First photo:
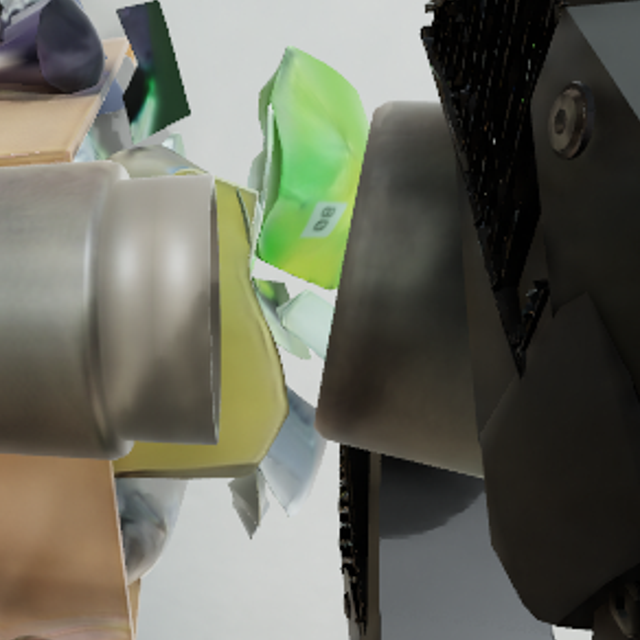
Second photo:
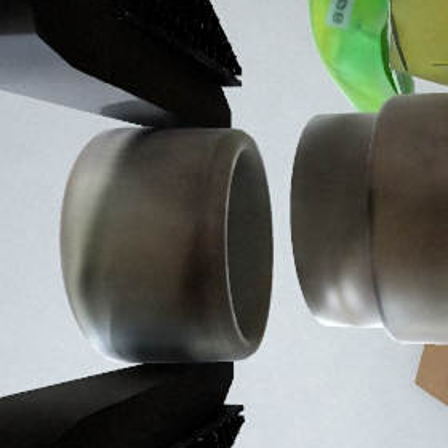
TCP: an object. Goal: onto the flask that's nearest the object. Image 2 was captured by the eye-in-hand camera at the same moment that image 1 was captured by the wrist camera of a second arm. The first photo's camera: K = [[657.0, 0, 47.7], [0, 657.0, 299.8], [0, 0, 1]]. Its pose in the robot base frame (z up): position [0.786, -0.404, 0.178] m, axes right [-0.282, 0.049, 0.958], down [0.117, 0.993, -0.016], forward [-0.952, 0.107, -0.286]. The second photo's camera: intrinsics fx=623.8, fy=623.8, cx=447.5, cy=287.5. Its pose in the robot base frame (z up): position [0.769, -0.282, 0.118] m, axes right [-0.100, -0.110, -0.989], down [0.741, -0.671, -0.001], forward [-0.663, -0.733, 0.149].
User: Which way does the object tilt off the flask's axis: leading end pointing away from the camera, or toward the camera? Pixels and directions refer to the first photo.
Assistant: away

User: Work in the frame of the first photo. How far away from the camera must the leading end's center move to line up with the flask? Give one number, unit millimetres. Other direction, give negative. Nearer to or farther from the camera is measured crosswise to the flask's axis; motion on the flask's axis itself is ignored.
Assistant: 2

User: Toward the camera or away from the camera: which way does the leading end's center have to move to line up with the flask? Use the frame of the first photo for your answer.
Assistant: away

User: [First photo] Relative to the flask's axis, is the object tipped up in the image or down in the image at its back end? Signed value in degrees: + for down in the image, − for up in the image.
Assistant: 11

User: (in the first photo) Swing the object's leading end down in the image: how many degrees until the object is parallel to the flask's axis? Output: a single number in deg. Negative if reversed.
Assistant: 11

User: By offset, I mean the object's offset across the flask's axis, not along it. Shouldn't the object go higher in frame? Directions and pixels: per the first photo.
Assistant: No

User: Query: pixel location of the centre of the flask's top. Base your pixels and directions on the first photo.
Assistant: (216, 311)

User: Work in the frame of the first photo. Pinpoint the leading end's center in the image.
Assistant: (344, 272)

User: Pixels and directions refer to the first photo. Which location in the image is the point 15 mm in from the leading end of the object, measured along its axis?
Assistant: (435, 285)

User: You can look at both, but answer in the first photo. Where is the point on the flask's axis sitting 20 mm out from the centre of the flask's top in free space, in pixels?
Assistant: (324, 310)

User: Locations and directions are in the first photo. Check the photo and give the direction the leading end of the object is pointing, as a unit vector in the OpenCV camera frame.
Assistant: [-0.90, -0.17, 0.41]

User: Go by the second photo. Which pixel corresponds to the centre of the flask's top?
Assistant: (329, 222)

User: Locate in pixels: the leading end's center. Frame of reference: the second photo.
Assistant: (252, 245)

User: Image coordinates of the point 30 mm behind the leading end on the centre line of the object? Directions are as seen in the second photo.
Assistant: (138, 245)

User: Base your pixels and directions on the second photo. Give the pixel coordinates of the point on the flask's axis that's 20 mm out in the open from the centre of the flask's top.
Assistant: (256, 223)

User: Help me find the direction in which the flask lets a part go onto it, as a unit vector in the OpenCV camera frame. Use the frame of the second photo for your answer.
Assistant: [0.99, 0.00, -0.15]

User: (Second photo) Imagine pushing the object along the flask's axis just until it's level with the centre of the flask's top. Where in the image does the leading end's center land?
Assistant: (335, 245)

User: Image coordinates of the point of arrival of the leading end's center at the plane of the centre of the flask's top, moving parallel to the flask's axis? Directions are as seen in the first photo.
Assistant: (215, 275)

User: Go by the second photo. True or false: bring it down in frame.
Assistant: False

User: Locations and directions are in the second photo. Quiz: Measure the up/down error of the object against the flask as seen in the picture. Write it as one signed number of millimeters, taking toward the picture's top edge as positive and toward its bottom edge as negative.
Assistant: -6 mm

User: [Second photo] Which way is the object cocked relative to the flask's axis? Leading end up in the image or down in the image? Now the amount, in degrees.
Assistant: down, 1°
